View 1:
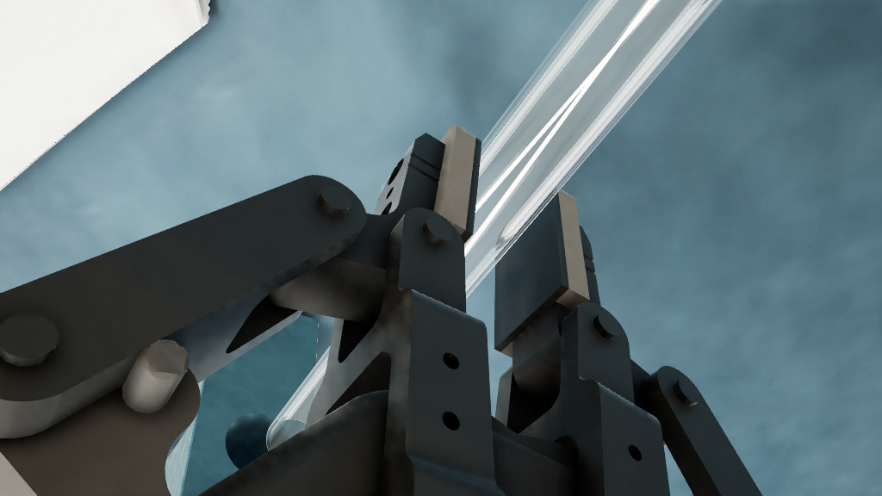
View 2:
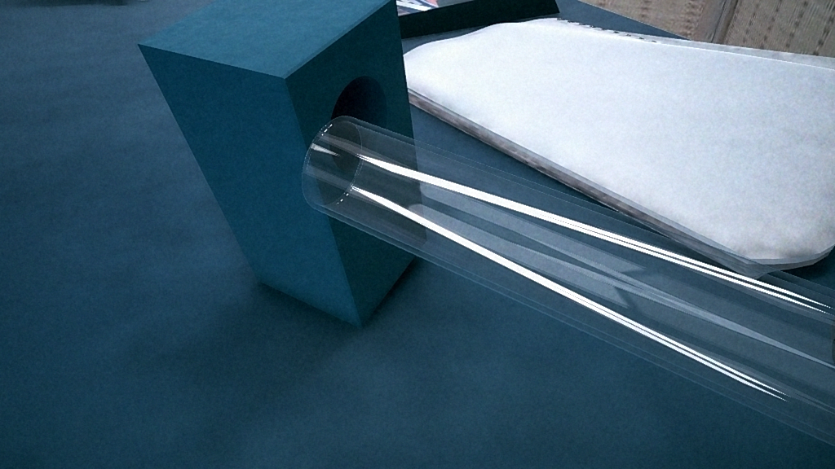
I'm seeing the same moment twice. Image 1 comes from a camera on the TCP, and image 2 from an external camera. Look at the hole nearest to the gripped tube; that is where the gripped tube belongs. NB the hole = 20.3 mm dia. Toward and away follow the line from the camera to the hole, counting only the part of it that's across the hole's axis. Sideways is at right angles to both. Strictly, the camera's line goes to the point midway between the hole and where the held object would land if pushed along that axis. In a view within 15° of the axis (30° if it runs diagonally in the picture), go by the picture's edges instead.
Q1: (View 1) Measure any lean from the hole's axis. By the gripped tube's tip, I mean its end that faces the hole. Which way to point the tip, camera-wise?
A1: Away from the camera.

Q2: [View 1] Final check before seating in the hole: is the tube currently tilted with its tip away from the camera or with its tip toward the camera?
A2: It is tilted with its tip 4.7° toward the camera.

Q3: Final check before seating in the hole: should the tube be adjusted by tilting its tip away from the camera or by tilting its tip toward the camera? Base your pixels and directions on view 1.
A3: It should be adjusted by tilting its tip 4.7° away from the camera.

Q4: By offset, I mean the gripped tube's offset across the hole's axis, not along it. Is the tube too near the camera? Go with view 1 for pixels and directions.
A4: No

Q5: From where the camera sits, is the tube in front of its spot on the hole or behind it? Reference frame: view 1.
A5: behind

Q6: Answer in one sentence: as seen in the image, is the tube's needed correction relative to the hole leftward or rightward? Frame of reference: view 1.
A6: Its needed correction is leftward.

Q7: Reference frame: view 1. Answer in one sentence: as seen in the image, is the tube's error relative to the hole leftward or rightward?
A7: Its error is rightward.
